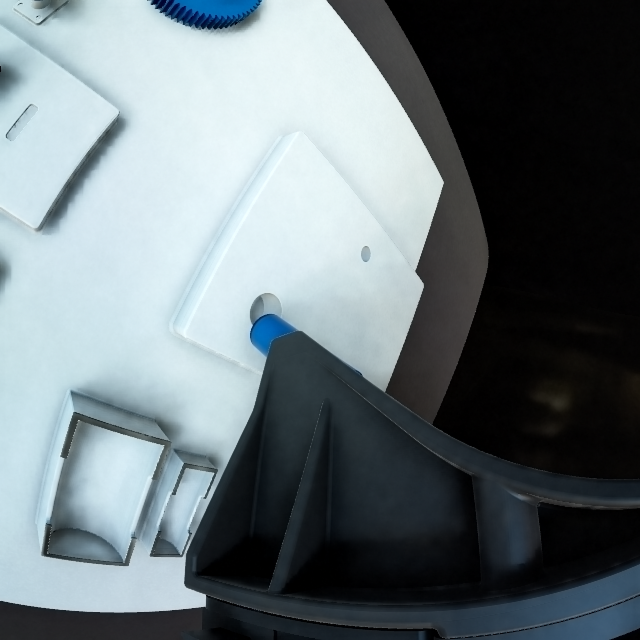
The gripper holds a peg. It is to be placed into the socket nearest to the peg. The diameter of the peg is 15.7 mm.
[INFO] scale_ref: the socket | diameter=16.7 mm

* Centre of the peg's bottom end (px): (266, 331)
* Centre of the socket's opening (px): (266, 312)
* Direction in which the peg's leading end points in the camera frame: [-0.59, -0.35, 0.72]
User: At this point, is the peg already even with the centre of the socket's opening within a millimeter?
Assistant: No
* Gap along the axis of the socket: 7.6 mm
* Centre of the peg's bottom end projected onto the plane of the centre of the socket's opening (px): (256, 328)
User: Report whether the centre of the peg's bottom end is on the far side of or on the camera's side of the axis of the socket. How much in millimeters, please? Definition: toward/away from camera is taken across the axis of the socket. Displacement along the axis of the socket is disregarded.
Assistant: 3.0 mm to the camera's side
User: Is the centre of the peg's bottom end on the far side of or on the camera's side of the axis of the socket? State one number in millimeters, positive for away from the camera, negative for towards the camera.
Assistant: -3.0
